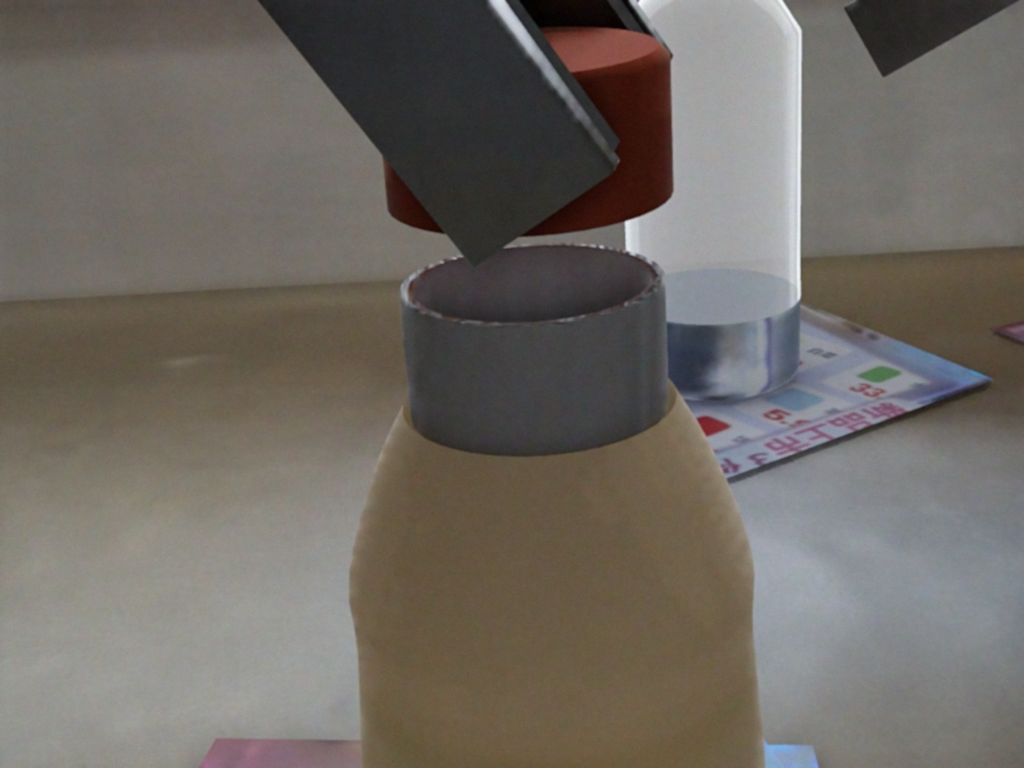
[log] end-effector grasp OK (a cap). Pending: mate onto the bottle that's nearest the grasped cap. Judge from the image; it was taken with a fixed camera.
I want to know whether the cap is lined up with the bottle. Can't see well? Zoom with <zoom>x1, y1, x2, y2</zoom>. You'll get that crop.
<zoom>280, 10, 780, 510</zoom>
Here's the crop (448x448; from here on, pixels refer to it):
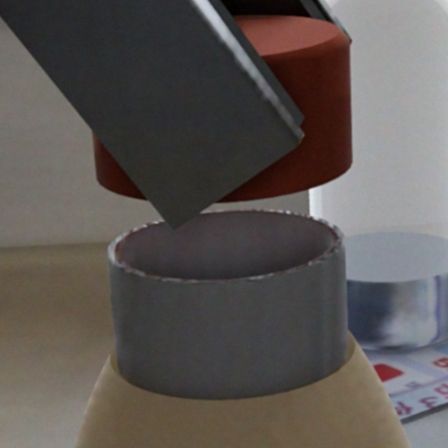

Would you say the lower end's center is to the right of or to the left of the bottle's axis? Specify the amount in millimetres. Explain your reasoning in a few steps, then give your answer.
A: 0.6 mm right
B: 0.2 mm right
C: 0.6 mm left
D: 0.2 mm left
Lower end at (223, 165), bottle at (225, 243)
Gap along the axis ≈ 8.8 mm
Pushed straight on, it lands at (227, 219)
Its miss has a component of 4.0 px to the right
Scale that way ≈ 6.48 px/mm
Offset = 4.0 / 6.48 = 0.6 mm
Answer: A

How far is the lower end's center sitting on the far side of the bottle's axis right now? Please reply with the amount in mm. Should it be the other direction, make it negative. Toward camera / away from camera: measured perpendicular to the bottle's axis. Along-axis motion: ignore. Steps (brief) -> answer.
Lower end at (223, 165), bottle at (225, 243)
Gap along the axis ≈ 8.8 mm
Pushed straight on, it lands at (227, 219)
Its miss has a component of 23.6 px further from the camera
Scale that way ≈ 1.98 px/mm
Offset = 23.6 / 1.98 = 11.9 mm
Answer: 11.9
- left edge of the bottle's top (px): (104, 251)
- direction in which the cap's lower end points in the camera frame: [0.06, 0.92, 0.38]
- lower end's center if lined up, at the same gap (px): (221, 187)
